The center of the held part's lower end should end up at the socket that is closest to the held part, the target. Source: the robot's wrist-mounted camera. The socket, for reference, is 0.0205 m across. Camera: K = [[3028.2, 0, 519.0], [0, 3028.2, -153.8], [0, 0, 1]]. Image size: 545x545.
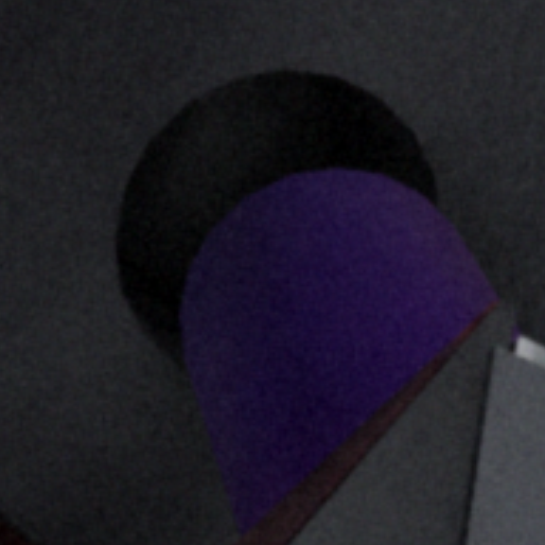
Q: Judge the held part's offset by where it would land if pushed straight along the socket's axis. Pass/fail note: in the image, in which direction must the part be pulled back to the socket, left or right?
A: Left
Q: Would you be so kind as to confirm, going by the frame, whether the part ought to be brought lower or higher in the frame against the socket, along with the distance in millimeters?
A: Higher, 3 mm
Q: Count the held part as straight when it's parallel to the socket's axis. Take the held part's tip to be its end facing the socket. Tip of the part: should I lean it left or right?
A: Left.
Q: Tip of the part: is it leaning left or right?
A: Right.
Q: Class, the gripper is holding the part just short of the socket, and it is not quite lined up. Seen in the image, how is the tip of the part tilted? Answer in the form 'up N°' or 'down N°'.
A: up 2°
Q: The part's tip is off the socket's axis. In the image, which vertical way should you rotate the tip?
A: Down
